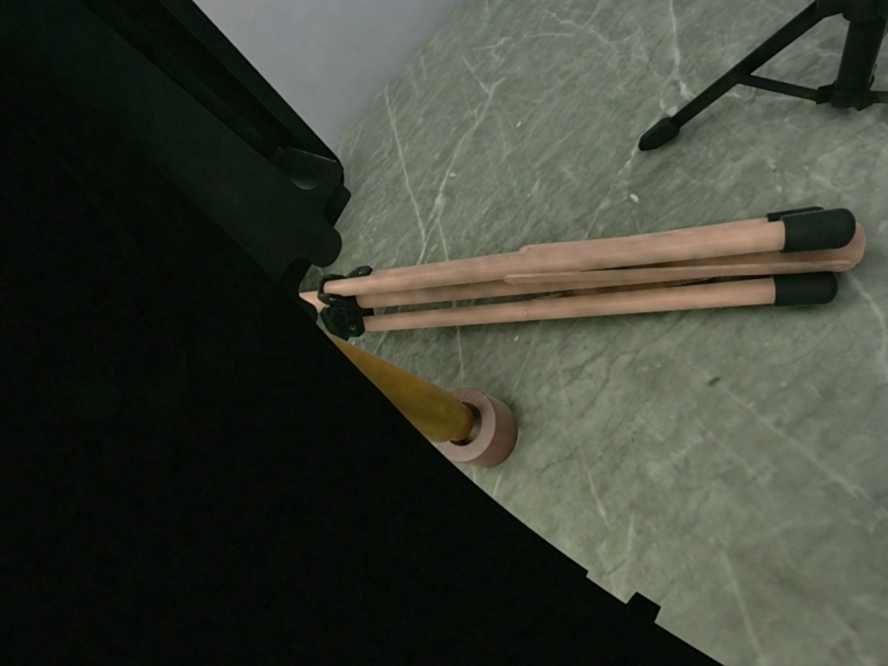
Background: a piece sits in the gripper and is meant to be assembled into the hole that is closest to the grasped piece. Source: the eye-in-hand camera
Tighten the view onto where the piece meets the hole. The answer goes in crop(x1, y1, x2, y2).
crop(380, 340, 540, 500)
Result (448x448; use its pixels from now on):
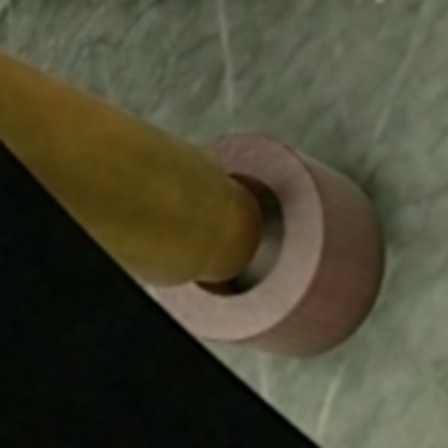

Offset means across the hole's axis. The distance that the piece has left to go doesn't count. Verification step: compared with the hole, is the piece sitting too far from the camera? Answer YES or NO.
YES

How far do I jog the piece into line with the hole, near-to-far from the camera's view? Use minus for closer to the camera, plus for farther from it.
-1.7 mm

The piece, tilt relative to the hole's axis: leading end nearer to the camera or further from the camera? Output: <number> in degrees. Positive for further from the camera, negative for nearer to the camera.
3

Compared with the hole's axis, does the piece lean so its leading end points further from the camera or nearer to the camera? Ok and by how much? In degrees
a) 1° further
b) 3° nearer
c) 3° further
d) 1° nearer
c

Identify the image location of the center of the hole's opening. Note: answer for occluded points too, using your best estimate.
(230, 233)

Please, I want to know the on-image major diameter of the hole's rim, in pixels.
126

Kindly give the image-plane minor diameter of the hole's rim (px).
104

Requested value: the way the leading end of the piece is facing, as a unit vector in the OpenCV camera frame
[0.51, 0.34, 0.79]

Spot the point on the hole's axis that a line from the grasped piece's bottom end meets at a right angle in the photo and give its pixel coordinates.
(224, 231)

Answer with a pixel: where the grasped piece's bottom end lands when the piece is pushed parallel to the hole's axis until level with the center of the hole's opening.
(224, 232)
